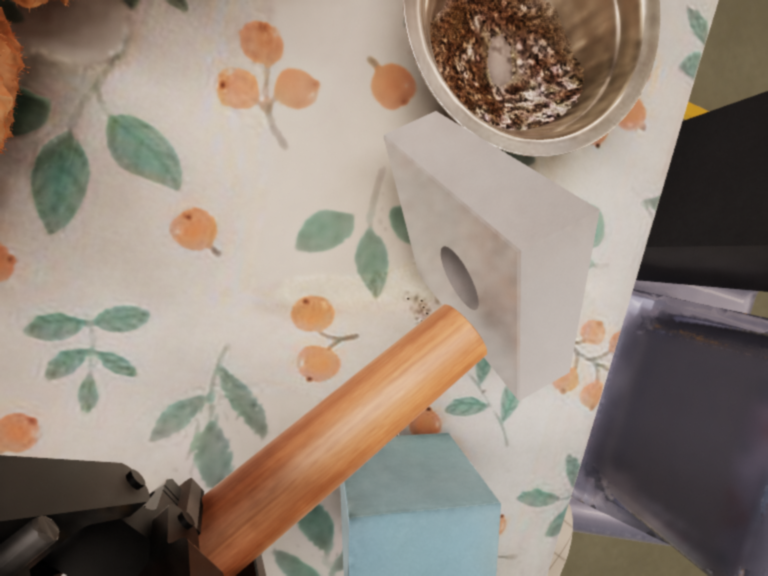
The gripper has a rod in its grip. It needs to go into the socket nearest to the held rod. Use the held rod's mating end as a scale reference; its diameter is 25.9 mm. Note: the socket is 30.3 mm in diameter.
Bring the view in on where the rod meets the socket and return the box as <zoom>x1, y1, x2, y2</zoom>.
<zoom>180, 170, 570, 560</zoom>
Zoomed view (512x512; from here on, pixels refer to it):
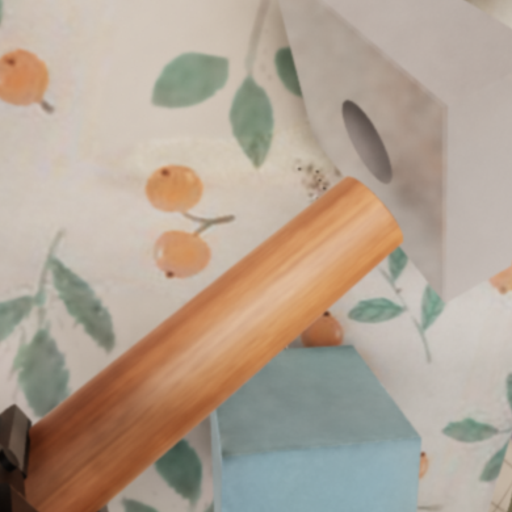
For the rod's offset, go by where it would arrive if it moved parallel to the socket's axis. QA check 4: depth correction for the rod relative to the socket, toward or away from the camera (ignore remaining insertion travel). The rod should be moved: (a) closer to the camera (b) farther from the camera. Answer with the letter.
b
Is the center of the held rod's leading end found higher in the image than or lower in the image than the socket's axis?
Lower
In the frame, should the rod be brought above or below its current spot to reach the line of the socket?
Above
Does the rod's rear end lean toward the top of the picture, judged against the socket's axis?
No
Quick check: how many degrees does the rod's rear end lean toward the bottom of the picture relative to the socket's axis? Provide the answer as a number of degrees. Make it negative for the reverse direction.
+11
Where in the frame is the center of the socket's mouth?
x=366, y=142
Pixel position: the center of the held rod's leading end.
x=373, y=208
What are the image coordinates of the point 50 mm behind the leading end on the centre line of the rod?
x=240, y=319
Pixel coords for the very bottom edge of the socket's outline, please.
x=388, y=183
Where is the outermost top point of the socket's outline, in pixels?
x=343, y=101
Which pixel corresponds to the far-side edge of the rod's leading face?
x=363, y=211
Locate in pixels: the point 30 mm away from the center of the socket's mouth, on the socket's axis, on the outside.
x=284, y=184
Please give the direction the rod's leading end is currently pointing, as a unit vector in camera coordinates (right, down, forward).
[0.78, -0.61, 0.15]
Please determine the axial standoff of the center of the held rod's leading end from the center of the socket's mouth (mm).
11 mm
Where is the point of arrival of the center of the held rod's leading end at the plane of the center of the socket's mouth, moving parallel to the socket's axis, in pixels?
x=406, y=191
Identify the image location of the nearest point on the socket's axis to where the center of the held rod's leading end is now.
x=335, y=157
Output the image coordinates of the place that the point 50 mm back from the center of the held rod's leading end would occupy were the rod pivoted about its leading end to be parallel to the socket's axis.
x=222, y=289
